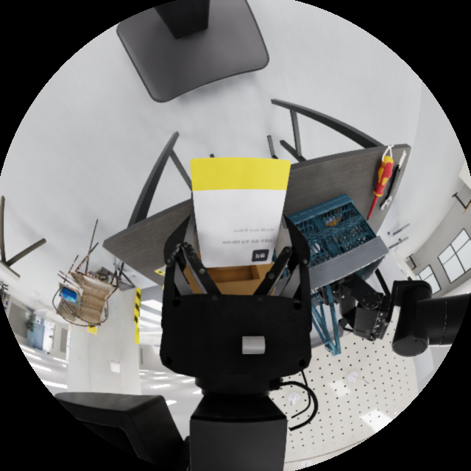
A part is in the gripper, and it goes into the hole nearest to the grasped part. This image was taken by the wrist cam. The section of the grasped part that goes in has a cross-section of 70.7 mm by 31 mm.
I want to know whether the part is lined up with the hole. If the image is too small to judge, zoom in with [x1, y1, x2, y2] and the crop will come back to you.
[110, 120, 320, 330]
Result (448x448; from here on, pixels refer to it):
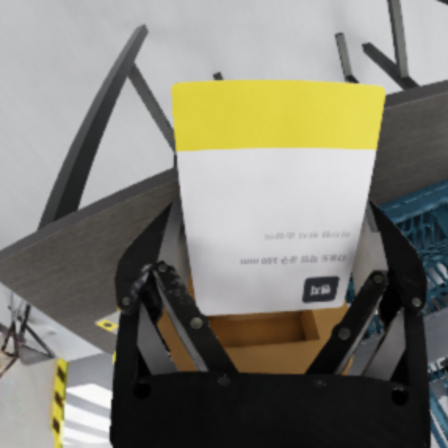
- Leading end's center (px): (268, 290)
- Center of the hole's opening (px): (259, 322)
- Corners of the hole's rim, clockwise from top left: (199, 302), (309, 296), (320, 340), (202, 349)
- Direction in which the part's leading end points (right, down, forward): [-0.03, 0.79, 0.61]
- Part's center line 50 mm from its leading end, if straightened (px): (285, 221)
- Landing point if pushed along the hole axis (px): (258, 328)
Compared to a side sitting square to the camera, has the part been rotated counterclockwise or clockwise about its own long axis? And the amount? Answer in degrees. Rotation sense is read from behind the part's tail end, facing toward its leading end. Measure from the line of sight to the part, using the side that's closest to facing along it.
Counterclockwise, 7°
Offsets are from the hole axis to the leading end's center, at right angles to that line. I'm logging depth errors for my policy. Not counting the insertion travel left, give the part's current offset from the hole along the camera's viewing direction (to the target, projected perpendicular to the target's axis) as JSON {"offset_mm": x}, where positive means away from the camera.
{"offset_mm": -4.2}
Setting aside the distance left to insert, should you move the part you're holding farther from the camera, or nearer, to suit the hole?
Farther
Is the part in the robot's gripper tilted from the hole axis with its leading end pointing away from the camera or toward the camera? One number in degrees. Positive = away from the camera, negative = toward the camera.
-10
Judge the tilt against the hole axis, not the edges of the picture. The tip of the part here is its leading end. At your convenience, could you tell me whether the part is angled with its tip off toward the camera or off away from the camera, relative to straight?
Toward
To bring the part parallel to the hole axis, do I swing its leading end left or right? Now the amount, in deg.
Left, 8°
